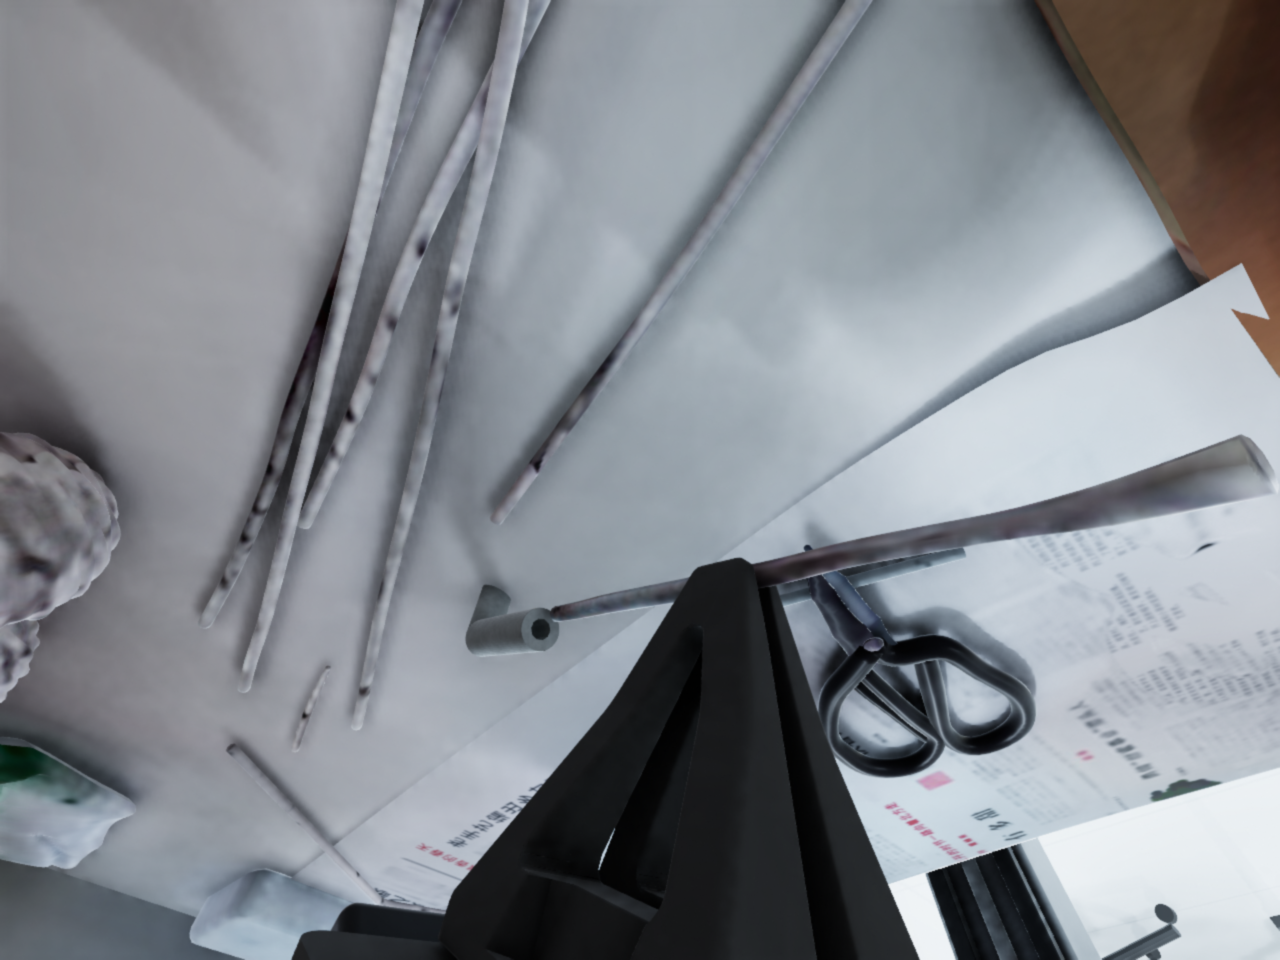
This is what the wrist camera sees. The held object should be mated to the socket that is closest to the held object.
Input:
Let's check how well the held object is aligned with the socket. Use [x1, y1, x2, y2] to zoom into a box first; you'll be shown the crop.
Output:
[510, 570, 620, 680]
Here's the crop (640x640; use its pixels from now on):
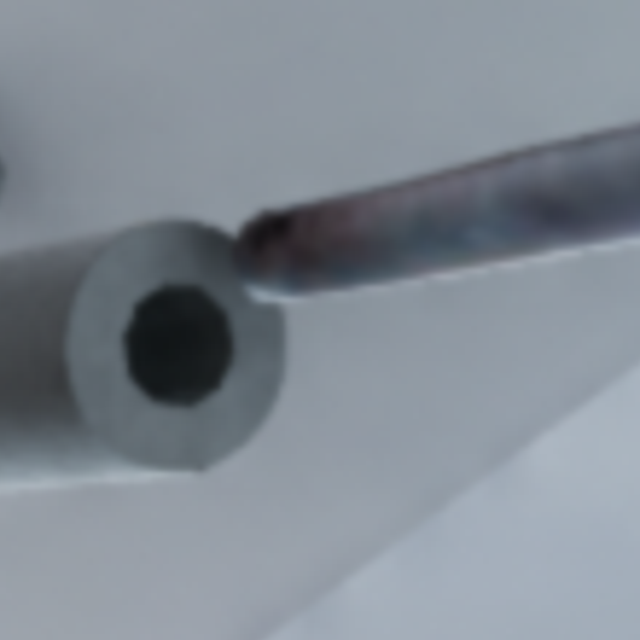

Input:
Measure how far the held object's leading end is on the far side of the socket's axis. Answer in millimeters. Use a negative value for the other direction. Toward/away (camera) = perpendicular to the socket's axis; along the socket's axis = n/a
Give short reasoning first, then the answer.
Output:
Leading end at x=270, y=256, socket at x=179, y=344
Gap along the axis ≈ 1.6 mm
Pushed straight in, it lands at x=255, y=259
Its miss has a component of 86.4 px further from the camera
Scale that way ≈ 17.1 px/mm
Offset = 86.4 / 17.1 = 5.1 mm
So: 5.1

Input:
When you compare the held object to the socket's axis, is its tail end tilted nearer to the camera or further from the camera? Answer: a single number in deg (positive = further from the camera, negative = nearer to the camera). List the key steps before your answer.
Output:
If it were straight, the held object would be seen about 29° from end-on
It's seen about 29° from end-on
Its tail end leans 29 - 29 = 0°
So: 0
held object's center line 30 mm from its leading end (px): x=585, y=191
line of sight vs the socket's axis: 28°
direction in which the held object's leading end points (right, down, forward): [-0.59, 0.28, 0.76]
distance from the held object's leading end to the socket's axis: 6.3 mm
